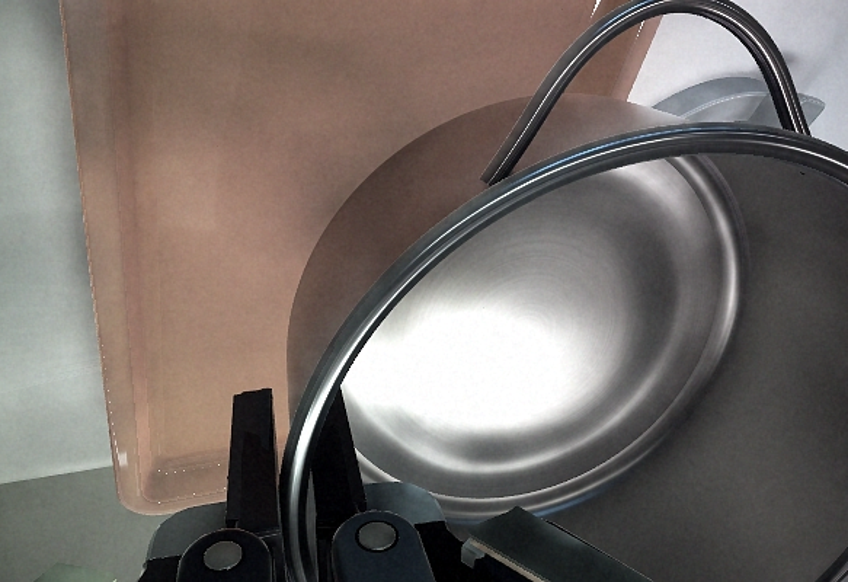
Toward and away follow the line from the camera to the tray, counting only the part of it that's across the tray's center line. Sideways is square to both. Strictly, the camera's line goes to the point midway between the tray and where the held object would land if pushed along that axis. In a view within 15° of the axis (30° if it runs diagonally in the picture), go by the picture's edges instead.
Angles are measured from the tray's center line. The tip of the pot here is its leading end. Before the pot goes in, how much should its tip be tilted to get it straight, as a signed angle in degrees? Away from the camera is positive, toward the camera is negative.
-23°

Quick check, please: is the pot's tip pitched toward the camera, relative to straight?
No

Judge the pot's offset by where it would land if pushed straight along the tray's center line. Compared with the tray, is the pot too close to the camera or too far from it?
Too close

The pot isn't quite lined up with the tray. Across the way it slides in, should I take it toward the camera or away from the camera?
away

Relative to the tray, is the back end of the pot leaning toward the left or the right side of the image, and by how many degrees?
Toward the left side, 2 degrees

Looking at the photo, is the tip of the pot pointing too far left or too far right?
It's pointing too far right.

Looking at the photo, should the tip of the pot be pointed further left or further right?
It should be pointed further left.

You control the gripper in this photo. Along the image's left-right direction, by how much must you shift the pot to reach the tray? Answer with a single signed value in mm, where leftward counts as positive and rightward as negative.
+26.0 mm

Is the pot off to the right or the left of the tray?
It's off to the right.
